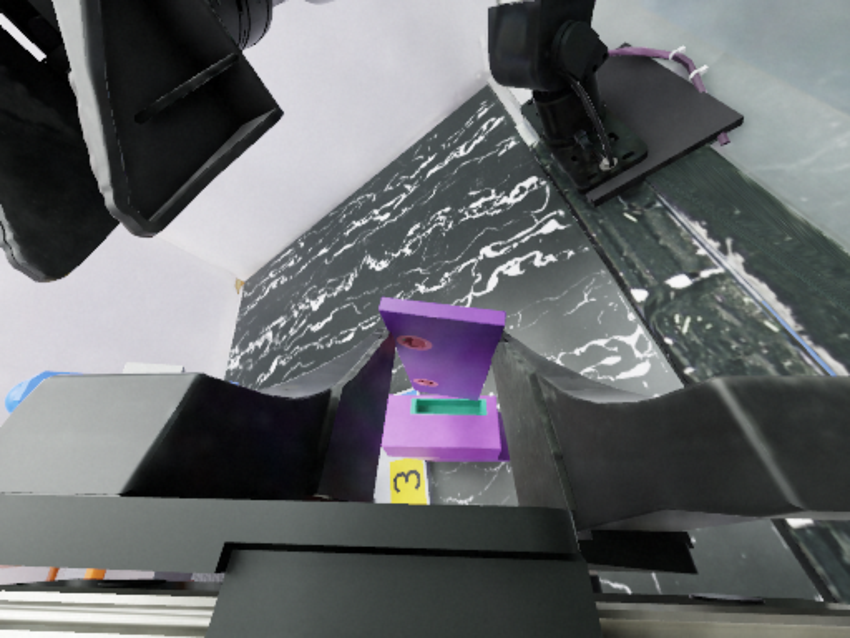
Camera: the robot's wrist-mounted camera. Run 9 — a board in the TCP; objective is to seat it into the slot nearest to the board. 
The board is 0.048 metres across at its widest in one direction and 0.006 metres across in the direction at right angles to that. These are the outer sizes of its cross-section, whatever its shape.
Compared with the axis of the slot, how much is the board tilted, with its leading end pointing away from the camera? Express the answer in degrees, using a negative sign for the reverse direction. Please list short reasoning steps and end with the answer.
If it were straight, the board would be seen about 25° from end-on
It's seen about 13° from end-on
Its rear end leans 25 - 13 = 12° toward the camera, so its leading end points away from the camera
Answer: 12
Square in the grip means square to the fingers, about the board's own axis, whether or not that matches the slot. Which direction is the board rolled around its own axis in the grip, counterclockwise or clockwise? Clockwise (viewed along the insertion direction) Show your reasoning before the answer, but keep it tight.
Across its leading end, its midline runs from (415, 386) to (478, 397)
Square in the fingers, that would run from (414, 392) to (478, 391)
So it's rolled about 9° clockwise
Answer: clockwise
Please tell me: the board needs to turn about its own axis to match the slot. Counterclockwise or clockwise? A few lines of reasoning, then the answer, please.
Across its leading end, its midline runs from (415, 386) to (478, 397)
Matched to the slot, that would run from (414, 391) to (478, 392)
So it's rolled about 8° clockwise
Answer: counterclockwise
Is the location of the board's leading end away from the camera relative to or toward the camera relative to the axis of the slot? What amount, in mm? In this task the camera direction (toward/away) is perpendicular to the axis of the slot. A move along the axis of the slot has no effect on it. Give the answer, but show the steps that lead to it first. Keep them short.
Leading end at (446, 391), slot at (448, 406)
Gap along the axis ≈ 27.3 mm
Pushed straight in, it lands at (447, 406)
Its miss has a component of 0.1 px away from the camera
Scale that way ≈ 1.17 px/mm
Offset = 0.1 / 1.17 = 0.1 mm
Answer: away, 0.1 mm
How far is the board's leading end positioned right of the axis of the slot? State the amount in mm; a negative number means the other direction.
-0.9
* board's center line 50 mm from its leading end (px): (445, 372)
